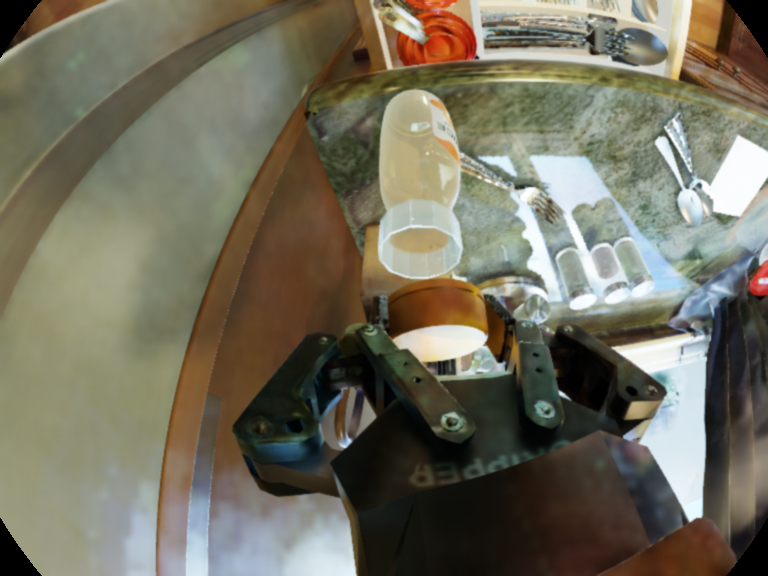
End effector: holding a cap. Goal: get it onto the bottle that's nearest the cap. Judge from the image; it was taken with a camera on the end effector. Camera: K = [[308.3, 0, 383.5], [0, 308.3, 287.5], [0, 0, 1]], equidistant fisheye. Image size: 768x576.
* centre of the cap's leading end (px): (434, 305)
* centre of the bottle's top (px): (420, 254)
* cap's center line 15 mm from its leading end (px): (436, 330)
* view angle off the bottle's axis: 51°
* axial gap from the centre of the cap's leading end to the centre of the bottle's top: 26.7 mm
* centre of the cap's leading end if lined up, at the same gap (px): (421, 295)
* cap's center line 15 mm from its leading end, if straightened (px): (435, 330)
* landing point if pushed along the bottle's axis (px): (431, 265)

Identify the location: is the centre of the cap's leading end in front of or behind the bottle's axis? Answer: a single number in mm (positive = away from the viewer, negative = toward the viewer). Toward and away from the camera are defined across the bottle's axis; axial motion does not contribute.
10.2

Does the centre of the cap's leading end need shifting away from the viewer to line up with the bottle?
no

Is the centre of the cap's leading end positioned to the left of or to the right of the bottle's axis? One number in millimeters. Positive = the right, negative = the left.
6.5

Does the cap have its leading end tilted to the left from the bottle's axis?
yes
